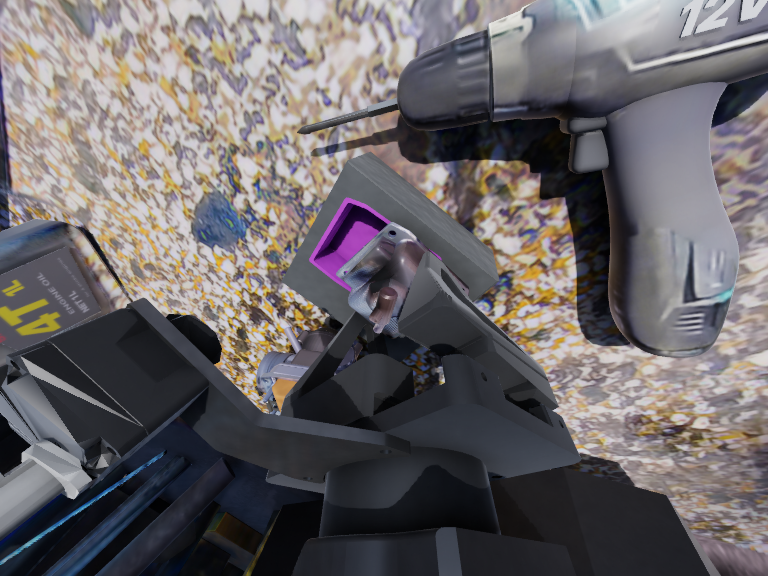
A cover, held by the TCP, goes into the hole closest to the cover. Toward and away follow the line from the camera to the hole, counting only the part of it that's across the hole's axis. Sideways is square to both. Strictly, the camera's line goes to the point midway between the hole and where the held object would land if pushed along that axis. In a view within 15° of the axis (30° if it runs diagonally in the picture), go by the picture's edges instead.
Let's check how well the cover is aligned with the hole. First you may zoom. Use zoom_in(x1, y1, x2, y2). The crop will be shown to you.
zoom_in(190, 150, 530, 490)
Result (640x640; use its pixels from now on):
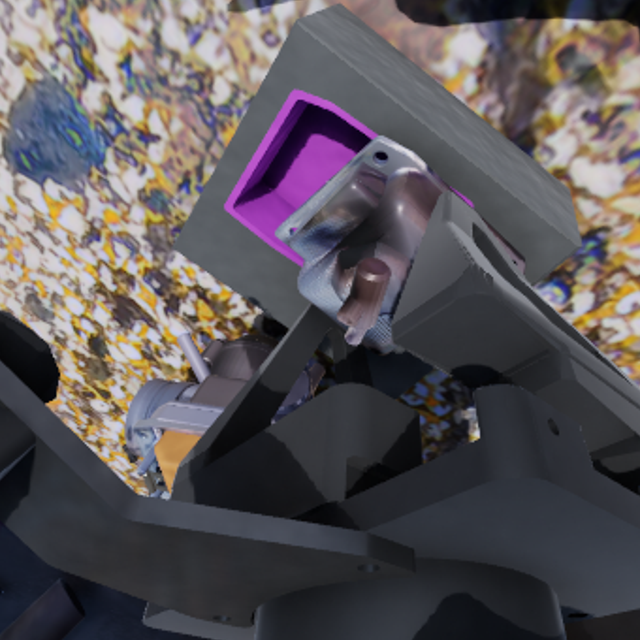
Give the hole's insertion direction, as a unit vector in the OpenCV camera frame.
[0.23, -0.51, 0.83]
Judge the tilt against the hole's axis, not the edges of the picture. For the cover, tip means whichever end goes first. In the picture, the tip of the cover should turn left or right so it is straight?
right
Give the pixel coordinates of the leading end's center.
[399, 244]
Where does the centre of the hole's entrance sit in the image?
[342, 210]
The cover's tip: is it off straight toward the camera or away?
Toward, by 2°.
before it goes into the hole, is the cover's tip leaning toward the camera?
yes
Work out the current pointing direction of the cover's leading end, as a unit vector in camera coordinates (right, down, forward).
[0.17, -0.57, 0.81]
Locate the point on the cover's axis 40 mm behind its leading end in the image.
[384, 320]
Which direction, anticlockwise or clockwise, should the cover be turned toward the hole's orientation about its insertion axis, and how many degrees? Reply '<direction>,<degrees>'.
anticlockwise,10
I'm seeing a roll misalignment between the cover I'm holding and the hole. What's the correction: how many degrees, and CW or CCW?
10° CCW
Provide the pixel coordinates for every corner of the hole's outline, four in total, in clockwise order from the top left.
[306, 83], [470, 209], [370, 311], [229, 210]
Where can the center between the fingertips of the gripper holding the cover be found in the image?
[391, 255]
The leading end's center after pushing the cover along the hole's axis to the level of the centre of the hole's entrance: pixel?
[404, 232]
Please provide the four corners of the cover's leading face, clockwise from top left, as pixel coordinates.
[275, 227], [394, 119], [530, 262], [404, 339]
